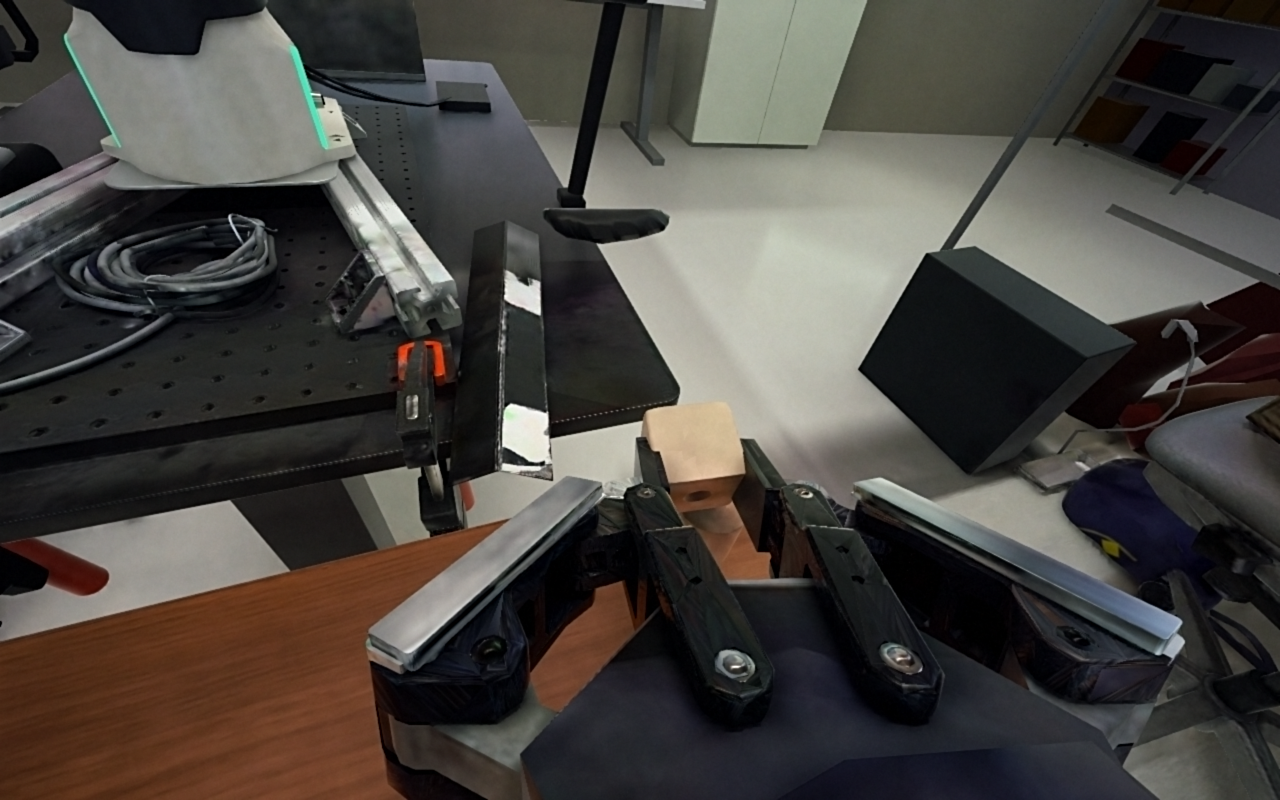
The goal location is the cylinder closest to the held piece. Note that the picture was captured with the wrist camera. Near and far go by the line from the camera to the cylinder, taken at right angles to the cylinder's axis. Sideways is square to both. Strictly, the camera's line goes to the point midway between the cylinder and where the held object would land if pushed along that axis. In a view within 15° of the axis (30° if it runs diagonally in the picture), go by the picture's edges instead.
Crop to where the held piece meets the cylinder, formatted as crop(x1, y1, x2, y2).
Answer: crop(580, 300, 840, 560)
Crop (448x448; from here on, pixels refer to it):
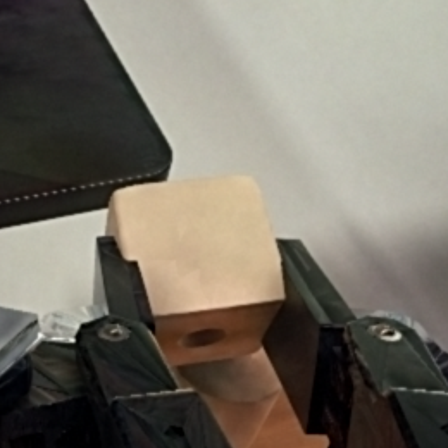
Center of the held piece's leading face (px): (177, 303)
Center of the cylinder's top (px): (228, 343)
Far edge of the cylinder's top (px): (244, 295)
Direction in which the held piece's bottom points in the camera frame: [-0.06, 0.53, 0.85]
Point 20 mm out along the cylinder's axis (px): (250, 289)
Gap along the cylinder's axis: 6.5 mm
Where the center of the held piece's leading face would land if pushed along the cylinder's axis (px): (172, 320)
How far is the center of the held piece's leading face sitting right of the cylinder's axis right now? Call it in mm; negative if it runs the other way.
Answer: -13.3
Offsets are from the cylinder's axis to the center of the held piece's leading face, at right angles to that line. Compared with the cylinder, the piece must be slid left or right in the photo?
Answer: Right
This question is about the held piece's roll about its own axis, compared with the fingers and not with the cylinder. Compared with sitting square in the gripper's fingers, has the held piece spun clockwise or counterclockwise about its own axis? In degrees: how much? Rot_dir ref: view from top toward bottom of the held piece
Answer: 7 deg counterclockwise
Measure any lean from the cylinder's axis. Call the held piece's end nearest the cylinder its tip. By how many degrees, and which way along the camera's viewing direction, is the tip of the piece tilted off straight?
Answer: 13° away from the camera
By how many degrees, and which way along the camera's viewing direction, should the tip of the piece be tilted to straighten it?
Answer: 13° toward the camera
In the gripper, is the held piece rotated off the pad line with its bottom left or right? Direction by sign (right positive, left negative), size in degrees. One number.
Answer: 0
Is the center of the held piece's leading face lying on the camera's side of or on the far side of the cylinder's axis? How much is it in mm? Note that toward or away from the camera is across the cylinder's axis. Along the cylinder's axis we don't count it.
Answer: 0.4 mm to the far side
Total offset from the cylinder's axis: 13.3 mm
